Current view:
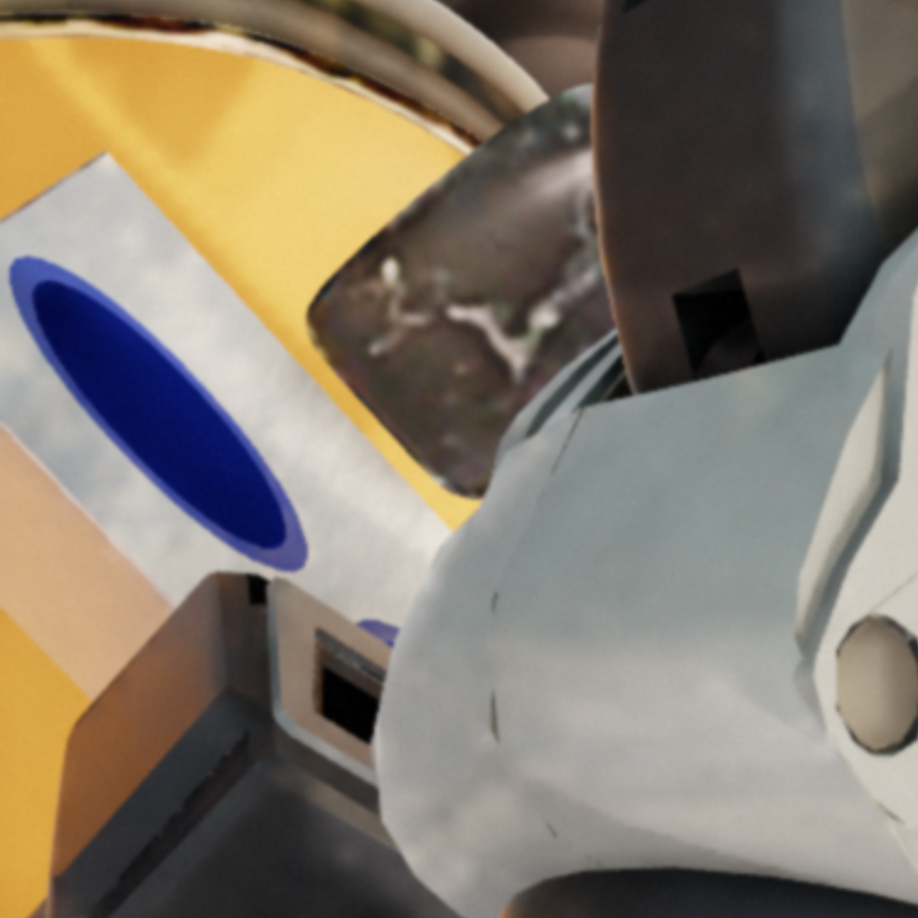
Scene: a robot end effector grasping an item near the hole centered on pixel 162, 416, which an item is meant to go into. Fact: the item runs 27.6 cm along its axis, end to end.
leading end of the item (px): (376, 418)
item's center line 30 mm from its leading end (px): (530, 305)
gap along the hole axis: 4.7 mm
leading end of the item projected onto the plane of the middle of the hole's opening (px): (362, 427)
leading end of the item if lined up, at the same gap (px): (173, 407)
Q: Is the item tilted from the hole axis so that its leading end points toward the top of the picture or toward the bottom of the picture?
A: down
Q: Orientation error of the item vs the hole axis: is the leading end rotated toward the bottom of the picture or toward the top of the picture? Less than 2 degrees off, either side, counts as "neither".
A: down
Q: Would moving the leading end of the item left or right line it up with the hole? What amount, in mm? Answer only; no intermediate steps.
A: left, 25.3 mm
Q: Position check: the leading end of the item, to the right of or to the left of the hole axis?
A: right
